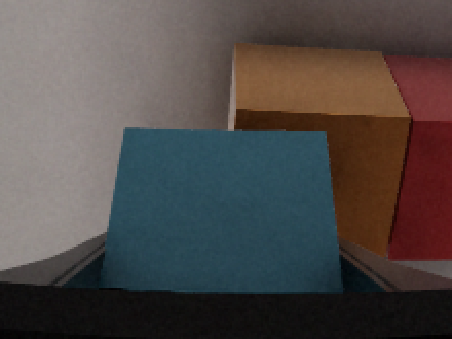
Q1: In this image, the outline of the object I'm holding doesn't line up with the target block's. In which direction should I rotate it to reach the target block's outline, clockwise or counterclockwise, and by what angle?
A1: Clockwise, 4°.
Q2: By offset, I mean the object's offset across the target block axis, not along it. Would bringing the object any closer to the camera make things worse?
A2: Yes
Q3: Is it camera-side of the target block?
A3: Yes.
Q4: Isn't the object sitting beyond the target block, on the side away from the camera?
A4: No
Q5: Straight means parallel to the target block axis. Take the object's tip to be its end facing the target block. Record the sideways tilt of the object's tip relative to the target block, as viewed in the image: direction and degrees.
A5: Right, 2°
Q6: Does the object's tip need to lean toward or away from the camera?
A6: It needs to lean away from the camera.
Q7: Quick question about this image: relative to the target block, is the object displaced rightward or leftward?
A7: It's displaced leftward.
